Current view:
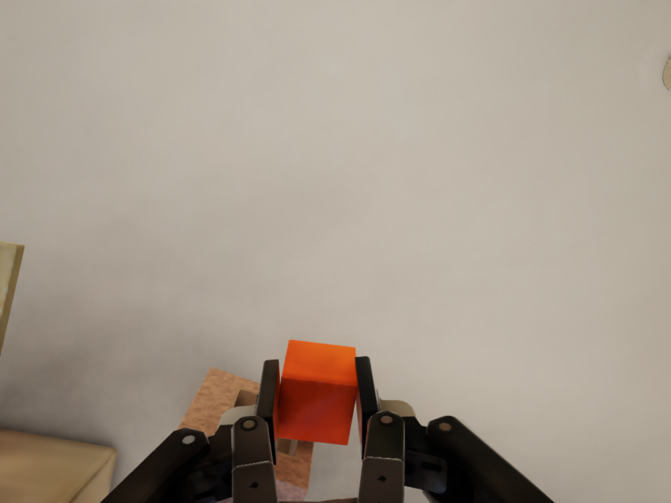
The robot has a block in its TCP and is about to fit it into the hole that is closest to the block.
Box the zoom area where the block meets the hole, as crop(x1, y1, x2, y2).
crop(210, 203, 510, 503)
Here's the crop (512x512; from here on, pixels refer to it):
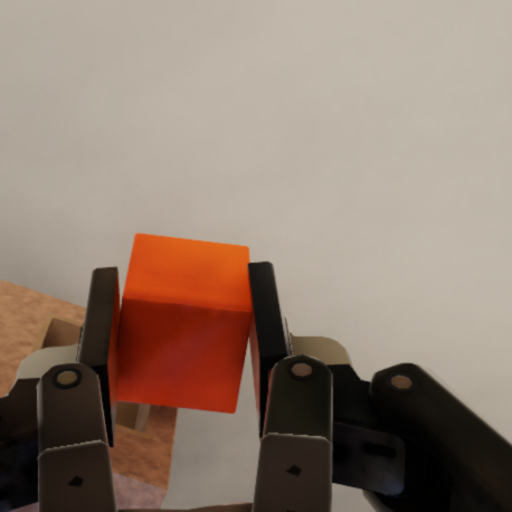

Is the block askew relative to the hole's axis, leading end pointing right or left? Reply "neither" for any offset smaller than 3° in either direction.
right

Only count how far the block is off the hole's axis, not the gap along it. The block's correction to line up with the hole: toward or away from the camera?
Away

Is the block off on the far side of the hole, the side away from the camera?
No

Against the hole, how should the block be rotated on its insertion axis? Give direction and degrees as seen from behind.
Clockwise 2°

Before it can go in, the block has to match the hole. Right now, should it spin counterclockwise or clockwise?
clockwise

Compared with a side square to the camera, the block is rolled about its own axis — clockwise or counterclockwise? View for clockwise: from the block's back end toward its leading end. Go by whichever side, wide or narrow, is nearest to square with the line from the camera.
counterclockwise
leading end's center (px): [176, 368]
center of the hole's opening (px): [95, 371]
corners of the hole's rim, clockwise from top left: [52, 316], [159, 353], [145, 433], [22, 392]
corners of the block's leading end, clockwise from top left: [123, 326], [233, 339], [235, 416], [110, 401]
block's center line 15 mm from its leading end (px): [183, 318]
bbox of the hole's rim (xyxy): [22, 316, 159, 433]
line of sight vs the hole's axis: 52°
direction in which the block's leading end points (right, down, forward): [-0.13, 0.94, 0.32]
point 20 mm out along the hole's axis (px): [119, 311]
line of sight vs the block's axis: 52°
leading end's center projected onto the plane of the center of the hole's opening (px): [157, 411]
